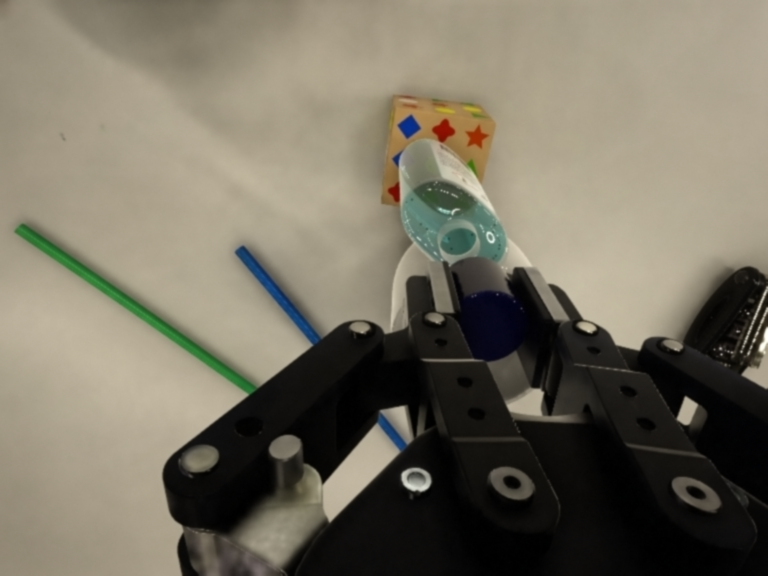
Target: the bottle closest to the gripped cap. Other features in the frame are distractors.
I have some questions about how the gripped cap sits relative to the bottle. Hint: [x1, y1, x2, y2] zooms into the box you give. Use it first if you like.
[390, 180, 560, 350]
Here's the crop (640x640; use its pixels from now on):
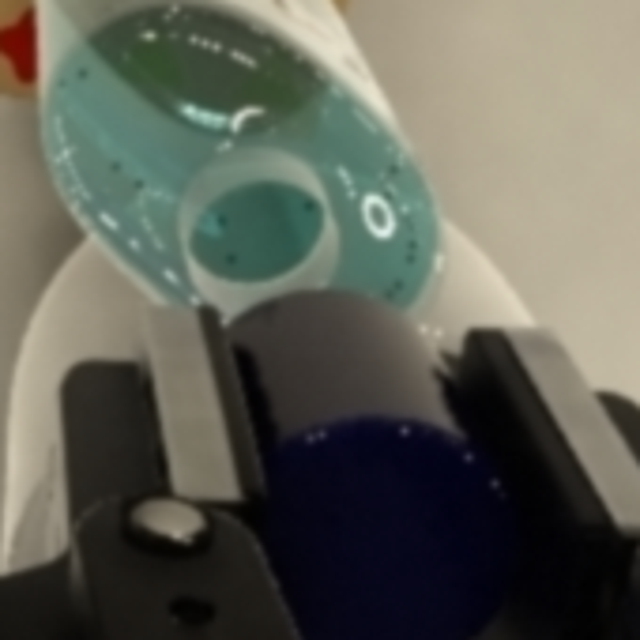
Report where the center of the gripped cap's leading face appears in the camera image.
(313, 408)
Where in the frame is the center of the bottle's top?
(254, 217)
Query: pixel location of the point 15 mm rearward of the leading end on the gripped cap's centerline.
(341, 489)
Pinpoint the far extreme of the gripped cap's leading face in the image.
(347, 516)
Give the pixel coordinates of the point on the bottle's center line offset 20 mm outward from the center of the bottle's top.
(278, 295)
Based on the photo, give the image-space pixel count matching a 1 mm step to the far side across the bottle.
8.9
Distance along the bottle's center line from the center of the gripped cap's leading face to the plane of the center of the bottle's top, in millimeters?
32 mm
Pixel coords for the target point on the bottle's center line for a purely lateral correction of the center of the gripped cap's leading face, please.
(296, 350)
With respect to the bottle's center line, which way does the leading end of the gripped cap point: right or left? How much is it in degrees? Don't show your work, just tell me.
1° left
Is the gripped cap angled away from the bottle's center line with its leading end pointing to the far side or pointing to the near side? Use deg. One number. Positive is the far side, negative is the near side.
0
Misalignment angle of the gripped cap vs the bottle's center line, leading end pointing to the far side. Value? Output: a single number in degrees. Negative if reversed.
0
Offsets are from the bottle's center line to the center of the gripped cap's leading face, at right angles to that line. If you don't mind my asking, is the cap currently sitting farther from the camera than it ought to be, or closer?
farther
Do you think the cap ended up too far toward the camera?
No
